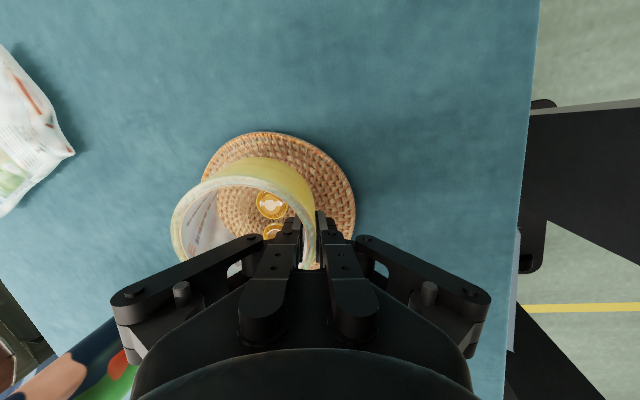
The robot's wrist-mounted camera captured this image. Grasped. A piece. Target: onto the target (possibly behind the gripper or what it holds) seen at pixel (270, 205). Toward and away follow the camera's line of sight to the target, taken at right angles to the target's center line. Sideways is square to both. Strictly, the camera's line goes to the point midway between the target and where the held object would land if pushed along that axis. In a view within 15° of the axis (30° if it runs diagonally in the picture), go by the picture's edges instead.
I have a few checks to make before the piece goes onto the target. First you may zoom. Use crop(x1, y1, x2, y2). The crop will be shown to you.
crop(160, 130, 350, 320)
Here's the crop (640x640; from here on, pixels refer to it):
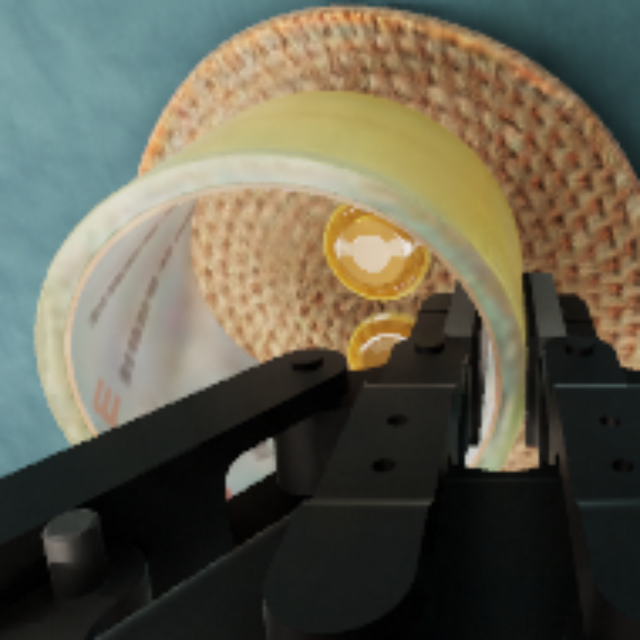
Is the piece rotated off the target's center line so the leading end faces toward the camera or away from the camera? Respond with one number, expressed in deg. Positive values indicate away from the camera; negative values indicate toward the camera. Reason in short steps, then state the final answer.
Leading end at [347, 265]
30 mm back along its center line: [318, 323]
If it were straight, that would be at [286, 314]
The difference has a component of 15.0 px toward the camera
At about 3.8 px/mm, that's 15.0 / 3.8 = 3.9 mm
Its rear end leans asin(3.9 / 30) = 7° that way, so its leading end points away from the camera
So: 7
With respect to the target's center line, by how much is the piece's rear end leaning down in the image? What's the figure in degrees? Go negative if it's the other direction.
11
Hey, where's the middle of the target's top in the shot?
[370, 253]
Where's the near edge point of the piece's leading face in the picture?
[474, 151]
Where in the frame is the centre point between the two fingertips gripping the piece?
[504, 325]
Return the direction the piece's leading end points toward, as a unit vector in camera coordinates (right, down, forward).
[-0.05, -0.39, 0.92]
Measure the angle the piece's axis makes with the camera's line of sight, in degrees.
28°
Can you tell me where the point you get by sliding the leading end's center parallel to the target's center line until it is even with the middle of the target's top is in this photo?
[364, 250]
